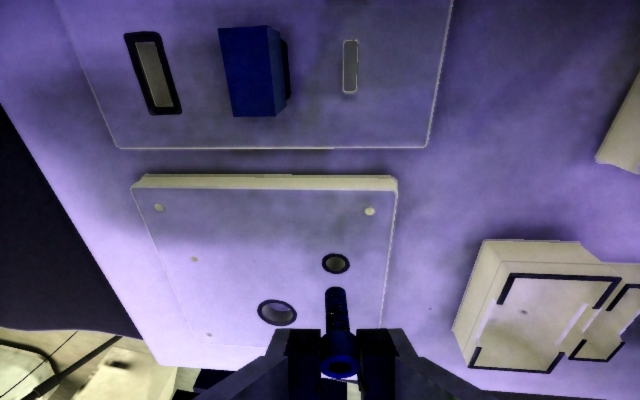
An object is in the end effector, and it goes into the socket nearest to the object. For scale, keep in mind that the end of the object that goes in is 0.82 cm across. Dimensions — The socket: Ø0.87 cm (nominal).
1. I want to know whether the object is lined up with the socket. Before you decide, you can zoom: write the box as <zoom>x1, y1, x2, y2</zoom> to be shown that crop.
<zoom>260, 250, 410, 400</zoom>
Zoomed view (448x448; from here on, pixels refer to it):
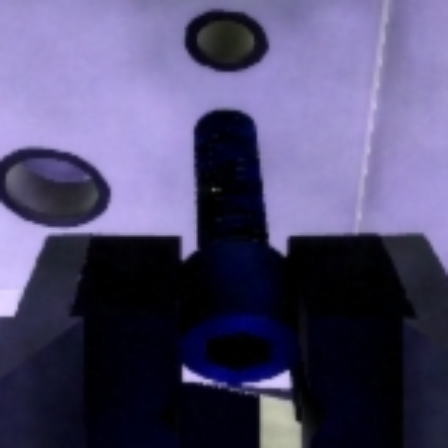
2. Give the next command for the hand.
Swing the object's tail end 5° left, pivoting on its leading end. Shift the object 2 mm farther from the camera. Then slide it straight in.
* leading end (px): (224, 127)
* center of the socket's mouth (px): (225, 41)
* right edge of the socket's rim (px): (254, 43)
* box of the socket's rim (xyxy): [197, 20, 254, 62]
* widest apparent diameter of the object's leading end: 63 px
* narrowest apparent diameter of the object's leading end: 43 px
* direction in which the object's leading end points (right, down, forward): [0.00, -0.49, 0.87]
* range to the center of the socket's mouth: 12.2 cm
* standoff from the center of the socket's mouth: 18 mm
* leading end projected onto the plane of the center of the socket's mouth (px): (228, 32)
